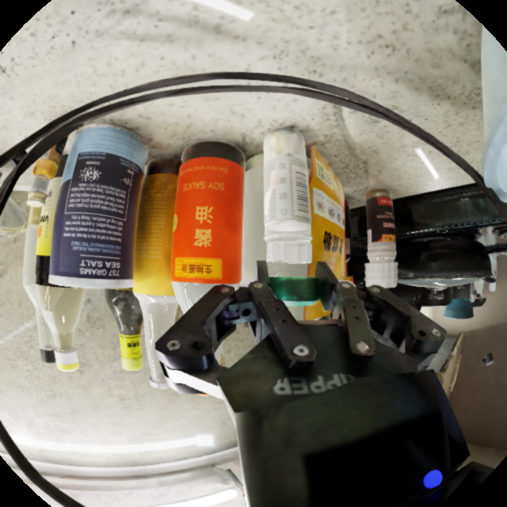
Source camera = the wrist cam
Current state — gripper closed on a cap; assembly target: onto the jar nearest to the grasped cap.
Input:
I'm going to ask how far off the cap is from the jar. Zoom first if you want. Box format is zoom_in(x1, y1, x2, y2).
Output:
zoom_in(230, 240, 330, 340)
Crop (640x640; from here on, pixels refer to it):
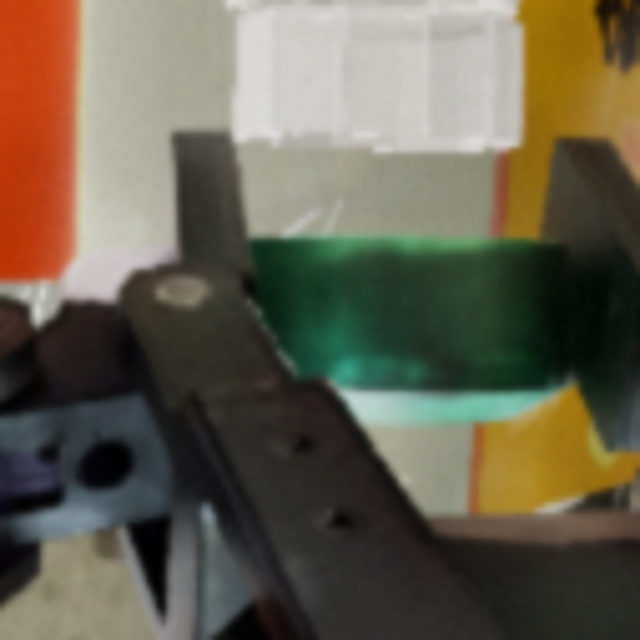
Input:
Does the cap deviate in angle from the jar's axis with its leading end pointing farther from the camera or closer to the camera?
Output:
Farther
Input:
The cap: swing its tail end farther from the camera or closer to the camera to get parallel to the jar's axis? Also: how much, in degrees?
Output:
Farther, 3.1°
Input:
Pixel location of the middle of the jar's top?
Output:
(374, 144)
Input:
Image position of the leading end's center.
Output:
(395, 243)
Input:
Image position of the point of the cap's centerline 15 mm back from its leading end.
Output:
(392, 373)
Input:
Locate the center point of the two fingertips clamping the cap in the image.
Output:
(386, 199)
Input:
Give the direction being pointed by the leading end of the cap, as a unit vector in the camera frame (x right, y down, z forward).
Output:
[0.03, -0.99, 0.14]
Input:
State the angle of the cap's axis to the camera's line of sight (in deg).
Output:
87.8°
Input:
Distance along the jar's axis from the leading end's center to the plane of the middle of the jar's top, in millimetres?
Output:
12 mm
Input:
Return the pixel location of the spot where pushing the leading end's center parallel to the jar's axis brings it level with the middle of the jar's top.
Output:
(397, 140)
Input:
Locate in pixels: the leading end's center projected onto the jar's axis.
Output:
(372, 241)
